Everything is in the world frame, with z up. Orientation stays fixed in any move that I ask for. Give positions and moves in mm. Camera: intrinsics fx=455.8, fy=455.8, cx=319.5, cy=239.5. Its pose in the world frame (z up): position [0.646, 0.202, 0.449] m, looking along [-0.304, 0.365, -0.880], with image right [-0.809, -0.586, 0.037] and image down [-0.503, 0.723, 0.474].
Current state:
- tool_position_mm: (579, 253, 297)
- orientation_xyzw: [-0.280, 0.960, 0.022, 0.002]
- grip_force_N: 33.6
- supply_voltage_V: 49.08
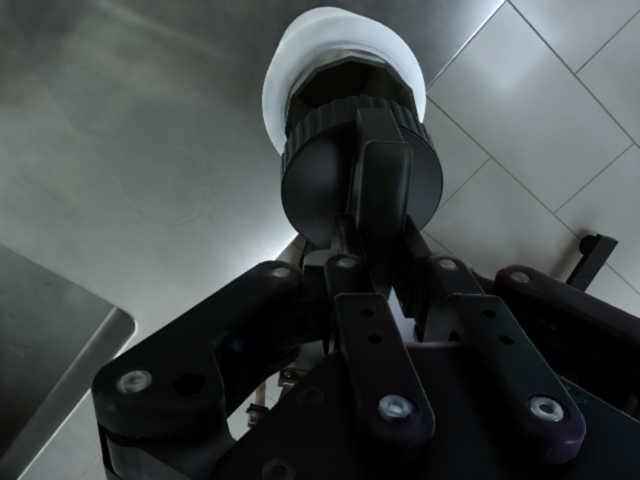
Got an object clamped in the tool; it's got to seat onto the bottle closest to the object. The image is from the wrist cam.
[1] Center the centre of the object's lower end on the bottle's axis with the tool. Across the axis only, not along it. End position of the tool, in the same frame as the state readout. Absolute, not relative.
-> (589, 242, 297)
